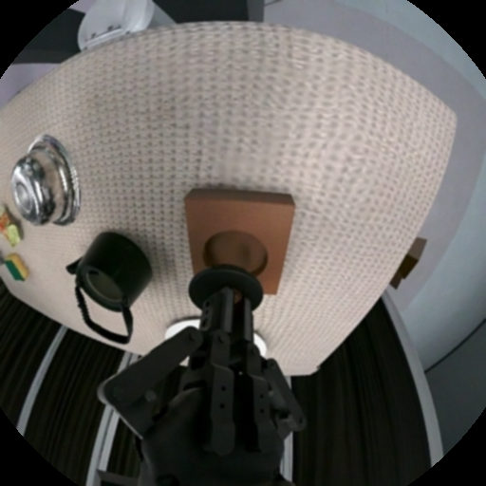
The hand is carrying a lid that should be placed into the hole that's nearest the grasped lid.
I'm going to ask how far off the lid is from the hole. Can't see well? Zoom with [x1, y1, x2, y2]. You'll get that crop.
[160, 200, 310, 350]
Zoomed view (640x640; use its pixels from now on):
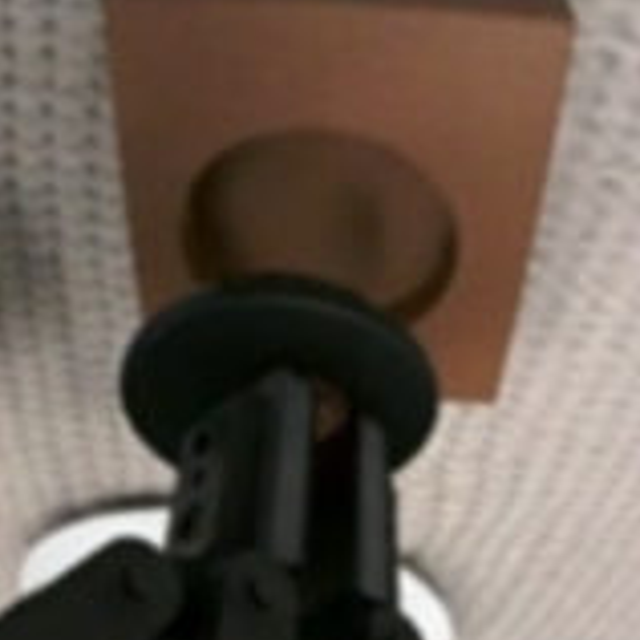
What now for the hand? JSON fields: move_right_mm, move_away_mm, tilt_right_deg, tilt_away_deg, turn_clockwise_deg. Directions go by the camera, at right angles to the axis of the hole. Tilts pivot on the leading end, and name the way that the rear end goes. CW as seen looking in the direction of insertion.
{"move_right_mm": 3.4, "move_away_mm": -6.1, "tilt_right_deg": -3, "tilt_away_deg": 0, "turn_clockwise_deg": 0}
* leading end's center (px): (281, 364)
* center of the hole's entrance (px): (317, 248)
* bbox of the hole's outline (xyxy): [179, 127, 458, 348]
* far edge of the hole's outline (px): (300, 345)
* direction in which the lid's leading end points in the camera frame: [0.00, -0.57, 0.82]
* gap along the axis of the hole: 29 mm
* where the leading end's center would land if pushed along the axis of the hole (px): (298, 267)
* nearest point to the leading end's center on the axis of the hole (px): (302, 345)
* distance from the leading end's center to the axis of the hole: 7 mm
